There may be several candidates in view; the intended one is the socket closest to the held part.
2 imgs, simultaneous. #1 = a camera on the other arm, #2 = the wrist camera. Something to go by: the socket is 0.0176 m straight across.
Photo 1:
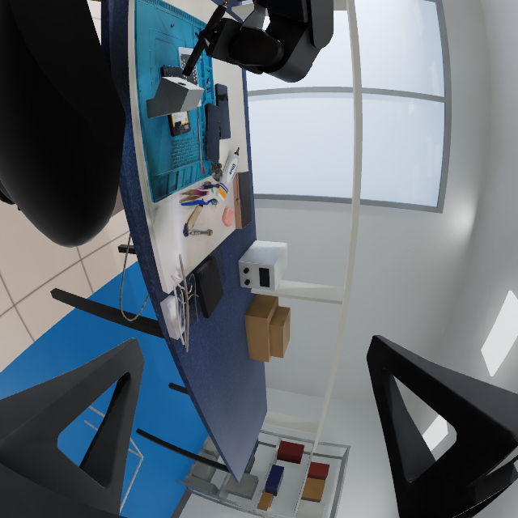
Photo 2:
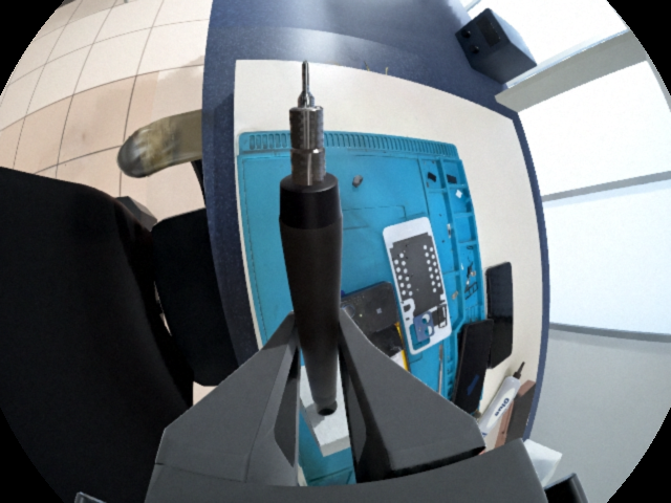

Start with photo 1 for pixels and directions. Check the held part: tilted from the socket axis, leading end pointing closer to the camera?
No
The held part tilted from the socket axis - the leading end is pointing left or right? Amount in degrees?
3° left
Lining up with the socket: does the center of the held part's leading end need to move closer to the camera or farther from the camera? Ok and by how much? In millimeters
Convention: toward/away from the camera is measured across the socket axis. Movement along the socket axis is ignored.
0 mm
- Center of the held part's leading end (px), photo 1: [185, 74]
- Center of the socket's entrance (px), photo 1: [182, 83]
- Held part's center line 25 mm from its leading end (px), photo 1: [191, 63]
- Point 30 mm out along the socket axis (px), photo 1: [187, 69]
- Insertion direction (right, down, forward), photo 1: [-0.45, 0.64, 0.62]
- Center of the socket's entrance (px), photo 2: [325, 405]
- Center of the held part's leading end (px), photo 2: [324, 395]
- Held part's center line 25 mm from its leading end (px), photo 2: [322, 382]
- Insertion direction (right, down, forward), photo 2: [0.01, 0.83, 0.55]
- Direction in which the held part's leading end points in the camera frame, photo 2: [-0.01, 0.79, 0.61]
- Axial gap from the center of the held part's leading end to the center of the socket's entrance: 19 mm
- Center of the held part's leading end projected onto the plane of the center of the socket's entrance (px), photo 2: [325, 405]
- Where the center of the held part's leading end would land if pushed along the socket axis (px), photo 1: [182, 83]
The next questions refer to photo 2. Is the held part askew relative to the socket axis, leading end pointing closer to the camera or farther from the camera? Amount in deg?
4° farther
